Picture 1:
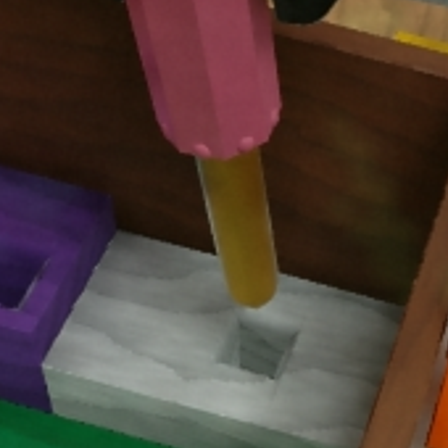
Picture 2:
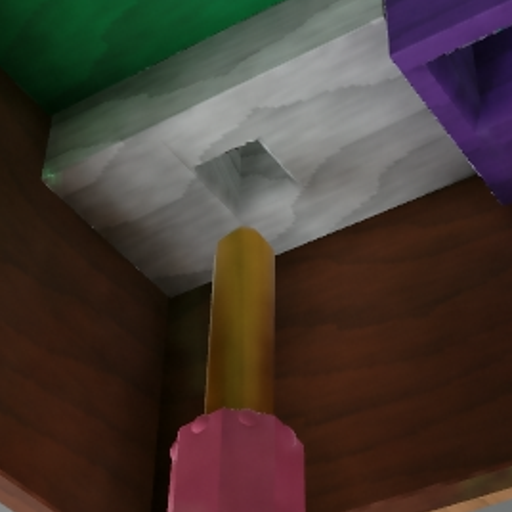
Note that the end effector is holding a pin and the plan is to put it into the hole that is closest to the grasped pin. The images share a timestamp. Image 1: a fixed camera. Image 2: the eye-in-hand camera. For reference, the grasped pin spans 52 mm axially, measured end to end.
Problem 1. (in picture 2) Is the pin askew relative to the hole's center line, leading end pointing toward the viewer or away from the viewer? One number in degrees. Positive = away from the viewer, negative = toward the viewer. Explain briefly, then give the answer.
Leading end at (244, 236)
30 mm back along its center line: (237, 457)
If it were straight, that would be at (236, 489)
The difference has a component of 27.7 px toward the viewer
At about 5.97 px/mm, that's 27.7 / 5.97 = 4.6 mm
Its rear end leans asin(4.6 / 30) = 9° that way, so its leading end points away from the viewer
Answer: 9

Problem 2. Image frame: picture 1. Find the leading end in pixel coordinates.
(255, 298)

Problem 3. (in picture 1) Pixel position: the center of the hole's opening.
(256, 344)

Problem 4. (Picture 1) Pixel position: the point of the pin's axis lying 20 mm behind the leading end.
(233, 183)

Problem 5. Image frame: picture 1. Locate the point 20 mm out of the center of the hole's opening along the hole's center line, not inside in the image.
(257, 230)

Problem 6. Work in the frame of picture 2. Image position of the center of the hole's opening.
(247, 178)

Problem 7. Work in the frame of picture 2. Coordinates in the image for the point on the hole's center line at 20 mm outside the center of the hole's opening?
(242, 323)

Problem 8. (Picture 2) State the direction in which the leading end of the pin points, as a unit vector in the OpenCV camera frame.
[0.02, -0.60, 0.80]

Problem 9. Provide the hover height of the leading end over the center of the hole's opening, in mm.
8.9

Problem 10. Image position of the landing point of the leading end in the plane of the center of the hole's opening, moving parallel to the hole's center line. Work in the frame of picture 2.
(246, 176)

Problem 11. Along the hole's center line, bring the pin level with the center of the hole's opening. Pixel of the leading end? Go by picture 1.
(254, 345)

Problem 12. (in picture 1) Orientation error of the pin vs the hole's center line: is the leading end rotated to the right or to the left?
Right
